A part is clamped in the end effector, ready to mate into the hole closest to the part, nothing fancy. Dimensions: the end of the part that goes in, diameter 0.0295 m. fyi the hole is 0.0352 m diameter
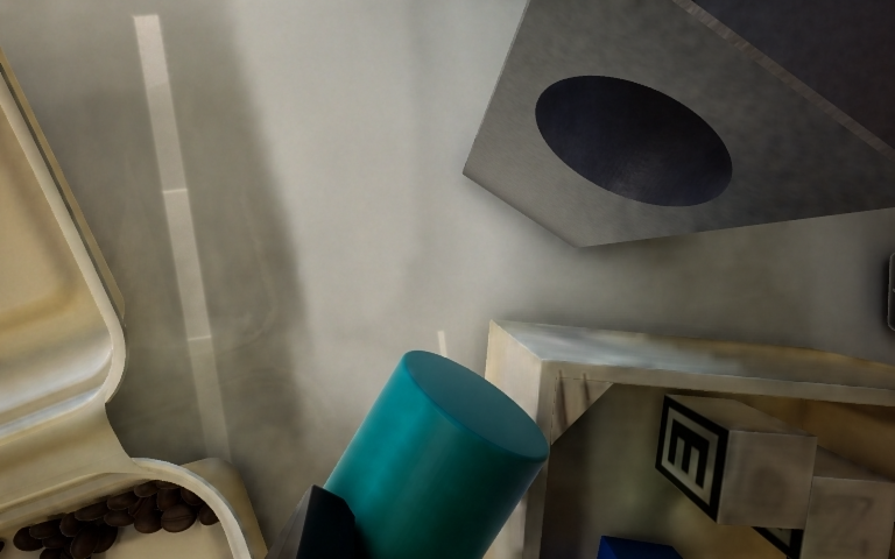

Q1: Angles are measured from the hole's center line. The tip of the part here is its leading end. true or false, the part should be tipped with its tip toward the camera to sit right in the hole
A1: false

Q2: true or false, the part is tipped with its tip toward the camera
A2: true

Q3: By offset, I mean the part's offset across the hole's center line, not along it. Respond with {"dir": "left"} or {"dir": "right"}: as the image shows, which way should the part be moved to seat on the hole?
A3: {"dir": "left"}

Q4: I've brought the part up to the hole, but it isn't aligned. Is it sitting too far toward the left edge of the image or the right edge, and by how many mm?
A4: The right edge, 1.7 mm

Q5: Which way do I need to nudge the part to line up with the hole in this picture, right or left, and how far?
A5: Left, 1.7 mm

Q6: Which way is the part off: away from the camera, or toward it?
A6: toward

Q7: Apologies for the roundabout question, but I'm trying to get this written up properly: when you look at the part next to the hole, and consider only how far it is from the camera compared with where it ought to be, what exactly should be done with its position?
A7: Move it farther from the camera
